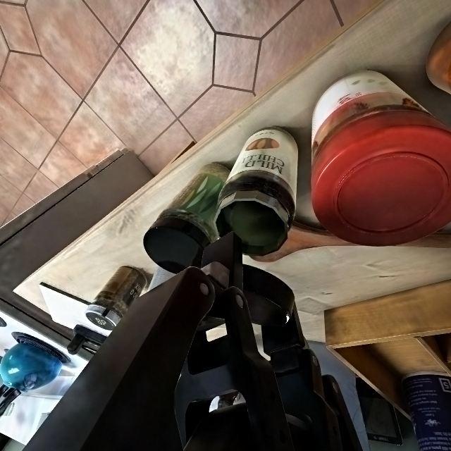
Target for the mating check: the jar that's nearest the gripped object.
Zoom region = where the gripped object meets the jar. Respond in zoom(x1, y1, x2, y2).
zoom(160, 170, 360, 370)
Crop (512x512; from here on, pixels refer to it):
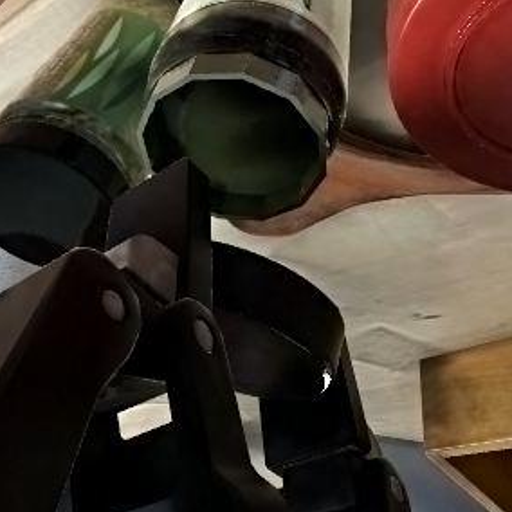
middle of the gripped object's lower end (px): (230, 299)
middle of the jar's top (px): (229, 153)
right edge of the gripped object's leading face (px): (341, 339)
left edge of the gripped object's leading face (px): (125, 262)
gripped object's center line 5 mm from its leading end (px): (223, 320)
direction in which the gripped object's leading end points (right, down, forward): [0.34, -0.74, 0.57]
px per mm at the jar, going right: 4.5
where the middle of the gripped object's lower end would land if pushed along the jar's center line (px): (245, 227)
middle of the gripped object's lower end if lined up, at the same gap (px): (209, 224)
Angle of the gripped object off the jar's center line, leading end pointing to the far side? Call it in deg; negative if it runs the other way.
-12
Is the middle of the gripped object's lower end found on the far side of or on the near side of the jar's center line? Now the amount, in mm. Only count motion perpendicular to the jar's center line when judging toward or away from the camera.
far side, 22.2 mm
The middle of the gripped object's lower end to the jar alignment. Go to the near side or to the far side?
near side
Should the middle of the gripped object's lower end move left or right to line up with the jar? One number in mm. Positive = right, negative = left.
-7.9
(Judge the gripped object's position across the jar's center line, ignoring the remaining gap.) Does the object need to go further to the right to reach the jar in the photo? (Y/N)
N
